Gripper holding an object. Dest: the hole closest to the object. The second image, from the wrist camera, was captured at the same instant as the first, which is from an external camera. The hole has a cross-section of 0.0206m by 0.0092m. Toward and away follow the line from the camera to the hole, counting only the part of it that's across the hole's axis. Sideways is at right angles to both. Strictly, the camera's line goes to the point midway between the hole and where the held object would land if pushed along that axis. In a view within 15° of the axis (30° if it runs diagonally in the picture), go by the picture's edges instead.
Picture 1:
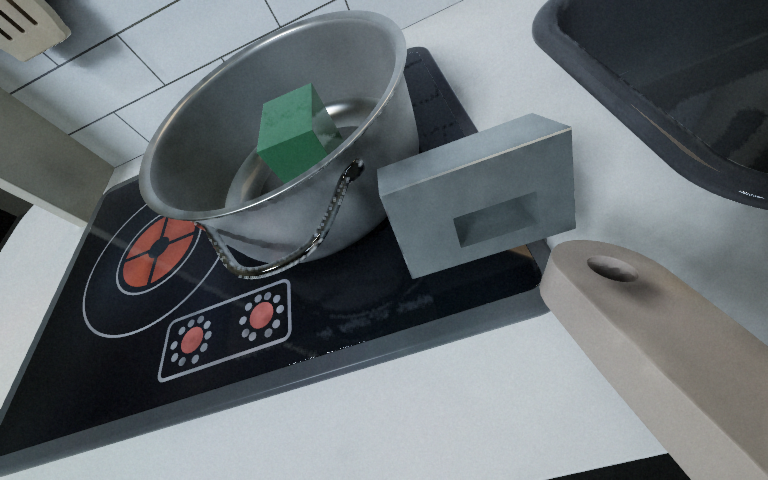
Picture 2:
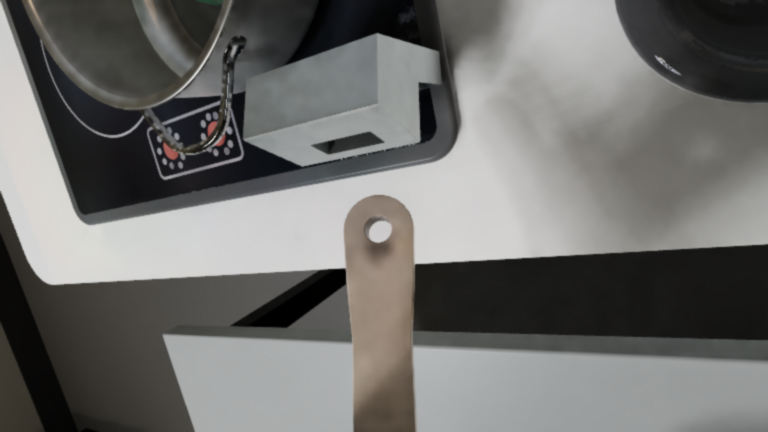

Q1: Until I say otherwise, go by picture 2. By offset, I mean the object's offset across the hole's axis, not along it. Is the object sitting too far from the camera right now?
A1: No
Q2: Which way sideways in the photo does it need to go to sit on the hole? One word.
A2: left
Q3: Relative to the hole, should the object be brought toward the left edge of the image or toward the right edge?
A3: It should be brought toward the left edge.
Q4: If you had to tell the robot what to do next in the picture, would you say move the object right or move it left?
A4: I'd say move it left.
